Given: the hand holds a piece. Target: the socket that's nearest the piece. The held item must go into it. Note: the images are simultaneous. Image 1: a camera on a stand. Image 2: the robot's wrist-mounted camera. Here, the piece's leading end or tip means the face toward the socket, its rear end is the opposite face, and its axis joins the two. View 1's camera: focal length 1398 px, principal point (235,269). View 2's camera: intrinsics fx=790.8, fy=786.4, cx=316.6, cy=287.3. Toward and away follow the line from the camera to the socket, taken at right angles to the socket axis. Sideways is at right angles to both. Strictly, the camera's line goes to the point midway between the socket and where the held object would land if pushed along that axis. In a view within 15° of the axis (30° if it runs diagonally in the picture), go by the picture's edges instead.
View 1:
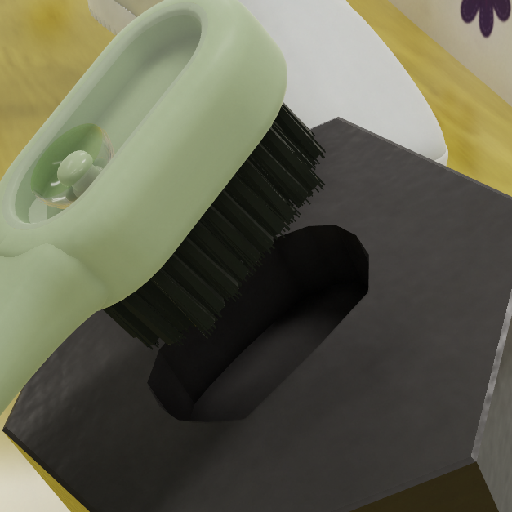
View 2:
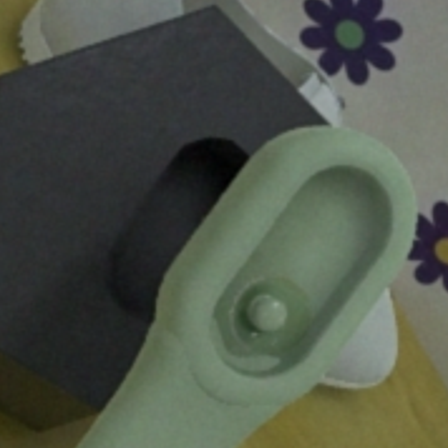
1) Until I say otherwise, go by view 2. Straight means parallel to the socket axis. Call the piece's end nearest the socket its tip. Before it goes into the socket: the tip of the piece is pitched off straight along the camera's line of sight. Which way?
Away from the lens
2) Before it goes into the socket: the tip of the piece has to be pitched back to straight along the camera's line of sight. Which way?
Toward the lens
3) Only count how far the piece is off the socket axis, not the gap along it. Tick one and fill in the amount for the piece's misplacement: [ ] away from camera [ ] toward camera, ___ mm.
Away from camera, 4.3 mm
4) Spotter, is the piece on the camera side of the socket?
No
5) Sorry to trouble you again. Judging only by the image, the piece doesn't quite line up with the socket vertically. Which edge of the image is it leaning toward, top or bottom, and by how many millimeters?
Bottom, 0.8 mm
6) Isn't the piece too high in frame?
No
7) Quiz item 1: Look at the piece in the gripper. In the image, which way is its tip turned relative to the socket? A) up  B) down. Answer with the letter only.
A
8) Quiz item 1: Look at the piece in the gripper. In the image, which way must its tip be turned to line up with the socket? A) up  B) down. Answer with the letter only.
B
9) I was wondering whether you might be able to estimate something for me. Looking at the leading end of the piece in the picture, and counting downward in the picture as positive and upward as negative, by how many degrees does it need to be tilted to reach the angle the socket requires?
+5°
